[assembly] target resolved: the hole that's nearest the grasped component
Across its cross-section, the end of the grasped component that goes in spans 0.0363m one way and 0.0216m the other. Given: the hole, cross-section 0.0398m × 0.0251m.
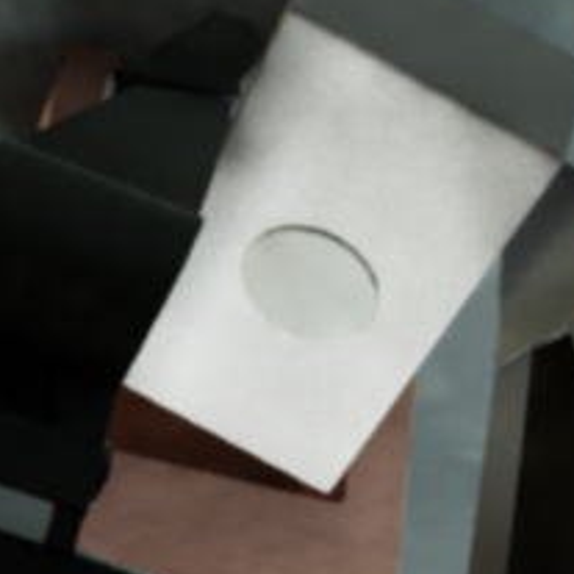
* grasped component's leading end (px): (243, 390)
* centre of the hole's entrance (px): (234, 402)
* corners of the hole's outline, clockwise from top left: (126, 301), (360, 362), (344, 505), (98, 446)
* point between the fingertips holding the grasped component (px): (392, 109)
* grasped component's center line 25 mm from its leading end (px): (303, 287)
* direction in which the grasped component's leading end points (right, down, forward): [-0.37, 0.61, 0.70]
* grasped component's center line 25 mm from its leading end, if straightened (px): (296, 323)
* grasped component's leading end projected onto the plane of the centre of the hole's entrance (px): (226, 411)
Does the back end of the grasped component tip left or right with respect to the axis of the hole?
right
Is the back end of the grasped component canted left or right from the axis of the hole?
right
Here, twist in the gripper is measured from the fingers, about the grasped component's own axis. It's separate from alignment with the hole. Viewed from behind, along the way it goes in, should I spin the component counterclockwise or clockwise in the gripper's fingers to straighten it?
counterclockwise
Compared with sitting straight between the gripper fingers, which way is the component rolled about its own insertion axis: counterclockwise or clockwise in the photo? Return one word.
clockwise
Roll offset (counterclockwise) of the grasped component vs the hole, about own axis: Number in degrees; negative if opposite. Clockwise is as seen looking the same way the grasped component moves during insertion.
-18
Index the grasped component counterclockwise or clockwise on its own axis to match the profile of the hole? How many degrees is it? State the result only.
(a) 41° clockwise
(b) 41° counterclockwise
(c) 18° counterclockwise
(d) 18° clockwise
c
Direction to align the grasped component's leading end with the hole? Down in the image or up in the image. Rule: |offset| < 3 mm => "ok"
ok
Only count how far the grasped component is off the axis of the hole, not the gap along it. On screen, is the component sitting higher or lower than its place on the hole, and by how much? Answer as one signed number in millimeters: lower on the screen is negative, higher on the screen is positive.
-1.7 mm
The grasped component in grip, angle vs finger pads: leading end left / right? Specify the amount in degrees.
4° right
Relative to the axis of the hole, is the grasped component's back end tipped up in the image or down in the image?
up
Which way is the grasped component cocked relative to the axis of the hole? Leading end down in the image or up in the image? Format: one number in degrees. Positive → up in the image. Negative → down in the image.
-14
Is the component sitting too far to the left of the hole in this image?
Yes
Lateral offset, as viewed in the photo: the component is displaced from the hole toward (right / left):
Left
